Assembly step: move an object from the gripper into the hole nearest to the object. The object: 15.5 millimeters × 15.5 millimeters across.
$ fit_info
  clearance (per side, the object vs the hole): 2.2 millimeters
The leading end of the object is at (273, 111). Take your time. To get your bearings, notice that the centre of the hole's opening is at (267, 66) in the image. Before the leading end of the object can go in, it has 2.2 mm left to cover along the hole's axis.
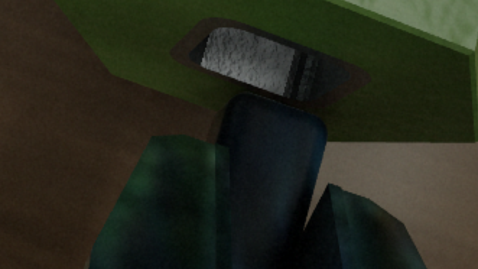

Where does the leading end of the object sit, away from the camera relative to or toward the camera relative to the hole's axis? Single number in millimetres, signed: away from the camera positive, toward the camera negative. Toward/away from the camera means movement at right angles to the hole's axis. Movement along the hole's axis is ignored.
12.7
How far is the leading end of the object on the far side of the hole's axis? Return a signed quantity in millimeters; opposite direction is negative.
12.7
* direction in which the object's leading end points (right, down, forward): [0.26, -0.91, 0.33]
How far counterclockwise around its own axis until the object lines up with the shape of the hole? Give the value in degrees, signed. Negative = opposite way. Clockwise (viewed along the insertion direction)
-4
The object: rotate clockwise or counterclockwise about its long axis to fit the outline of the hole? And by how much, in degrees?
4° clockwise
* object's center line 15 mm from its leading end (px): (246, 207)
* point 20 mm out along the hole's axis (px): (229, 203)
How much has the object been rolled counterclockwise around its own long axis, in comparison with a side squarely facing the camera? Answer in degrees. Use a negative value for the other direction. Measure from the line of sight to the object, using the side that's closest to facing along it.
-11
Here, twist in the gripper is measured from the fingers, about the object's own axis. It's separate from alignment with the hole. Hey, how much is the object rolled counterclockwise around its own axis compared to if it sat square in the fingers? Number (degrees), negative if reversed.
1
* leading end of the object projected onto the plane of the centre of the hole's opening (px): (277, 97)
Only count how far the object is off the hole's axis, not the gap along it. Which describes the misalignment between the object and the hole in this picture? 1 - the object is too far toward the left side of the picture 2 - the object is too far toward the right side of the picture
2
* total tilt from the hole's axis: 1°
